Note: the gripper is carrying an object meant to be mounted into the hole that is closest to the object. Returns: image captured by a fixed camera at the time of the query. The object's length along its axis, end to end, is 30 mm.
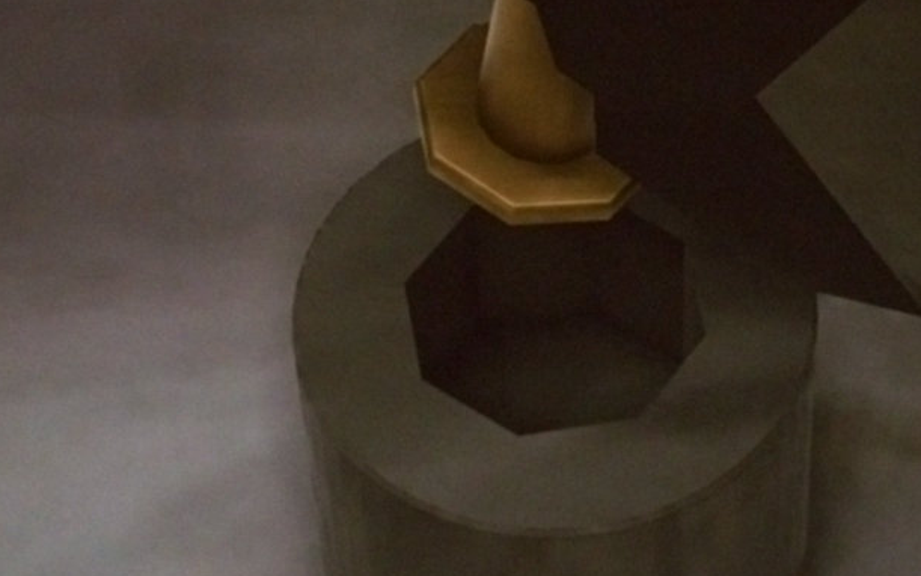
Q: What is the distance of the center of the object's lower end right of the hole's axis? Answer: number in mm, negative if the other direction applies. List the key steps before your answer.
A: Leading end at (537,130), hole at (554,309)
Gap along the axis ≈ 19.6 mm
Pushed straight in, it lands at (544,283)
Its miss has a component of 8.2 px left
Scale that way ≈ 12.71 px/mm
Offset = 8.2 / 12.71 = 0.6 mm
Answer: -0.6

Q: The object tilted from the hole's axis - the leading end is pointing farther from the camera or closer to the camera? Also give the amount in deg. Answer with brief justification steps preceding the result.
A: Leading end at (537,130)
10 mm back along its center line: (557,45)
If it were straight, that would be at (534,46)
The difference has a component of 0.9 px farther from the camera
At about 10.82 px/mm, that's 0.9 / 10.82 = 0.1 mm
Its rear end leans asin(0.1 / 10) = 1° that way, so its leading end points closer to the camera
Answer: closer, 1°

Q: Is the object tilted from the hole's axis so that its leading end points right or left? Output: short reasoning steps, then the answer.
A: Leading end at (537,130)
10 mm back along its center line: (557,45)
If it were straight, that would be at (534,46)
The difference has a component of 23.0 px right
At about 13.76 px/mm, that's 23.0 / 13.76 = 1.7 mm
Its rear end leans asin(1.7 / 10) = 10° that way, so its leading end points left
Answer: left

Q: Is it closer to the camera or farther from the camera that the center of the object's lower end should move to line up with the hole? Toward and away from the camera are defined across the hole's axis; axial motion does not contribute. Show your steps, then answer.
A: Leading end at (537,130), hole at (554,309)
Gap along the axis ≈ 19.6 mm
Pushed straight in, it lands at (544,283)
Its miss has a component of 26.2 px farther from the camera
Scale that way ≈ 10.4 px/mm
Offset = 26.2 / 10.4 = 2.5 mm
Answer: closer
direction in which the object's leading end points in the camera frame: [-0.13, 0.52, 0.84]
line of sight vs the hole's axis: 35°
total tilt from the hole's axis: 10°
